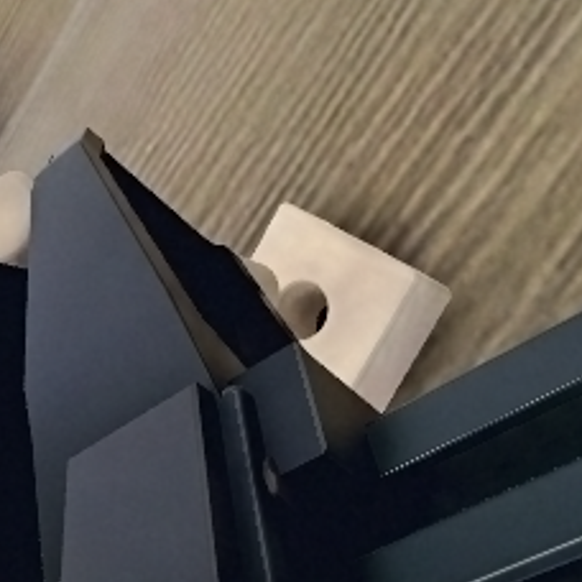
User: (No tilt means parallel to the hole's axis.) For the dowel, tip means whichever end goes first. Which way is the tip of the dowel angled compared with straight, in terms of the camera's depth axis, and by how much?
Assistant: Away from the camera, 4°

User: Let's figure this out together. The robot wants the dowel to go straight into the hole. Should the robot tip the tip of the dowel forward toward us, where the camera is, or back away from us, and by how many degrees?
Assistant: Forward toward us, 4 degrees.

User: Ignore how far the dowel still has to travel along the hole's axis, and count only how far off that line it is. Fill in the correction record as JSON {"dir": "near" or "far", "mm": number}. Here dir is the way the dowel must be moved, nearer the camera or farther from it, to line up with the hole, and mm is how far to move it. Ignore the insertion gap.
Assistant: {"dir": "far", "mm": 4.1}
